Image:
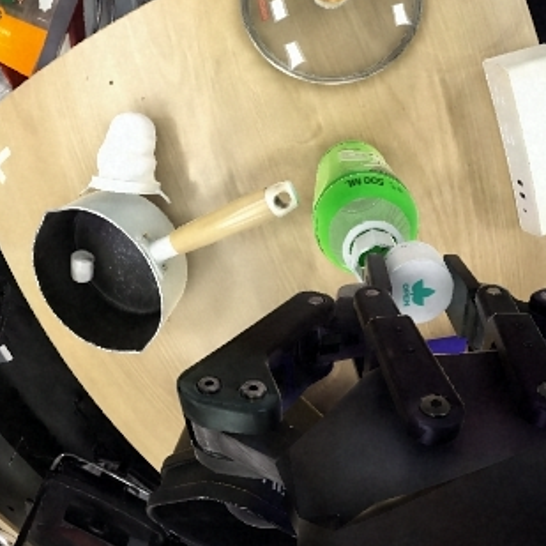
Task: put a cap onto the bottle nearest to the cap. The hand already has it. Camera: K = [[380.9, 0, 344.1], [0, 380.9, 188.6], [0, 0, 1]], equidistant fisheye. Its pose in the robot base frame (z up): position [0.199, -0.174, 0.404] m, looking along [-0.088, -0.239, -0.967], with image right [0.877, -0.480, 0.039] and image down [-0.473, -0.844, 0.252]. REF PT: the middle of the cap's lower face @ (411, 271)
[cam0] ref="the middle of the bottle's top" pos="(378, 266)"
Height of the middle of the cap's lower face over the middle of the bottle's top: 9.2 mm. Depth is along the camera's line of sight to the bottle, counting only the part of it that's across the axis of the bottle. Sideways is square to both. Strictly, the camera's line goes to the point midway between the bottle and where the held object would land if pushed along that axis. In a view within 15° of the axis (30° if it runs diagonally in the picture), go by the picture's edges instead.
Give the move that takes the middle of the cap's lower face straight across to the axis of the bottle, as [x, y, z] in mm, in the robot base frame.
[-12.8, 5.4, 0.0]
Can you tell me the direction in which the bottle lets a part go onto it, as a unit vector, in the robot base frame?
[0.00, 0.00, -1.00]
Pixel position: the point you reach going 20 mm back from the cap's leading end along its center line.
(418, 292)
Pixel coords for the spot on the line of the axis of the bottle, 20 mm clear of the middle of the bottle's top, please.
(383, 287)
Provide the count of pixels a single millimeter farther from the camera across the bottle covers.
1.9
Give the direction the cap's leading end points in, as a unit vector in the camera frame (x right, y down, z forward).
[0.01, -0.22, 0.98]
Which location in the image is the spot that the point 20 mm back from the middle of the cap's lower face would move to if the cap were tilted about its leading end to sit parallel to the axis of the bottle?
(421, 294)
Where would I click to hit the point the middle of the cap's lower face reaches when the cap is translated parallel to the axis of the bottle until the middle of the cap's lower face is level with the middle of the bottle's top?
(407, 263)
